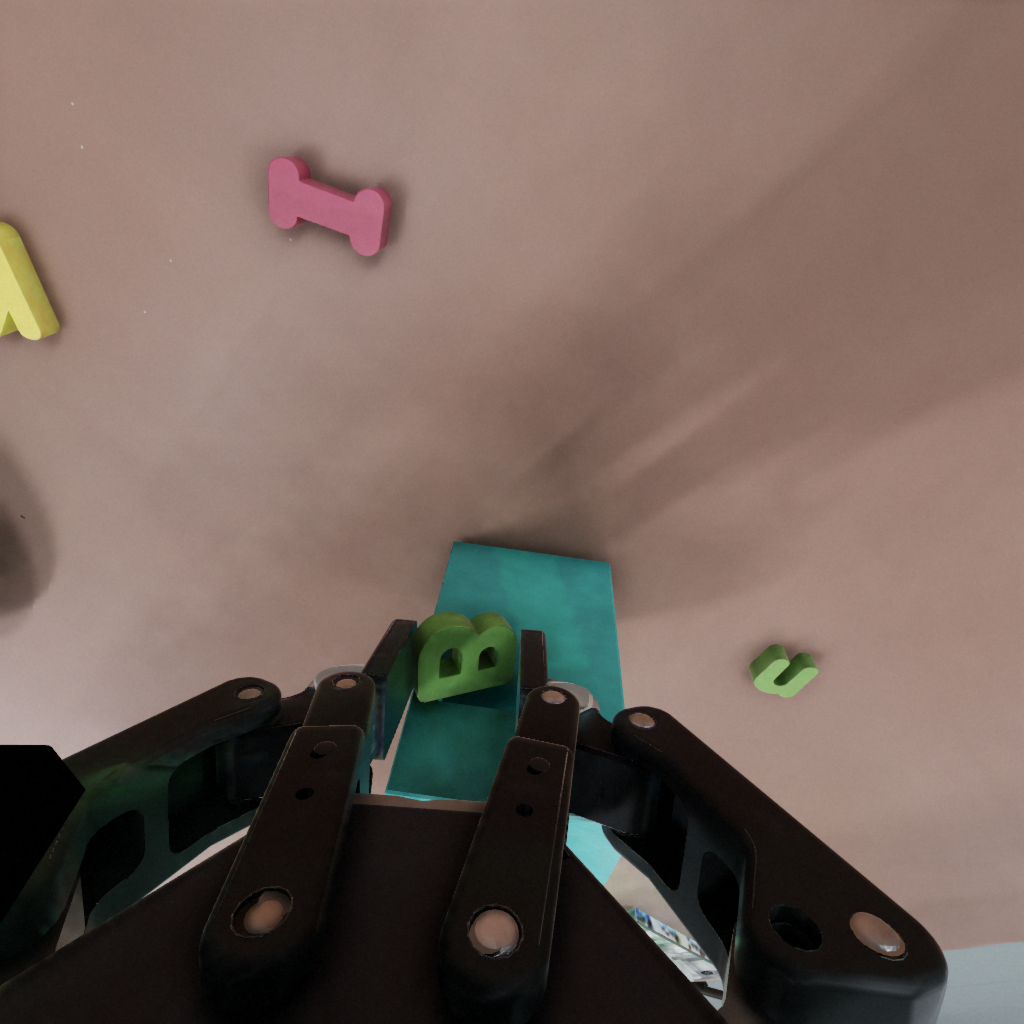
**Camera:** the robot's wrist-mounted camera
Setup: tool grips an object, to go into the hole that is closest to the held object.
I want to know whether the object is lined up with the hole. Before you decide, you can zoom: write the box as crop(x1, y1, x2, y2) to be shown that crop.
crop(310, 580, 570, 840)
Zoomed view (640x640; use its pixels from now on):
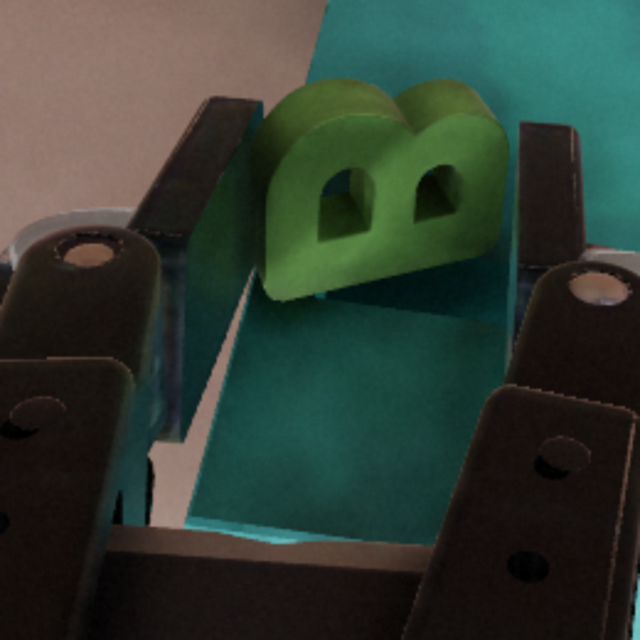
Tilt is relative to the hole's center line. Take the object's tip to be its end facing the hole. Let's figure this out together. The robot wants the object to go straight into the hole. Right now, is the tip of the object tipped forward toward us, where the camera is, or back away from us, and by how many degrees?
Forward toward us, 15 degrees.
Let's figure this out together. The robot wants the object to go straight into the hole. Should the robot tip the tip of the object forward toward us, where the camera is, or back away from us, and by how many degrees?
Back away from us, 15 degrees.
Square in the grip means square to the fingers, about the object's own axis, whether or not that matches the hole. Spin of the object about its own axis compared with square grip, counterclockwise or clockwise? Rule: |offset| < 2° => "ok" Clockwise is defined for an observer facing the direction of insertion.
counterclockwise
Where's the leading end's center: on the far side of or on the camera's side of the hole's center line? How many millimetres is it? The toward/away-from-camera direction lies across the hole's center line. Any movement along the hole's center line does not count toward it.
0 mm
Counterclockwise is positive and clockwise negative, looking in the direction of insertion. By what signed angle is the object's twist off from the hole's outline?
+28°
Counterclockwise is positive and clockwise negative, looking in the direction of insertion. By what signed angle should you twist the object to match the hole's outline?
-28°
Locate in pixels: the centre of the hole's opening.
[446, 284]
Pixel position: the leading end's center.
[374, 257]
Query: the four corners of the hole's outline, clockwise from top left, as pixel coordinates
[328, 236], [572, 270], [570, 333], [314, 297]
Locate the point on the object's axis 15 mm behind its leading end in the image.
[383, 157]
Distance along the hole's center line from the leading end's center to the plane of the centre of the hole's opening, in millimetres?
4 mm
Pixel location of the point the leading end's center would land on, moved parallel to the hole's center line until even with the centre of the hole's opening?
[373, 274]
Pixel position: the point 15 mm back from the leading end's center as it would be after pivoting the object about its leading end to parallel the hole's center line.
[381, 181]
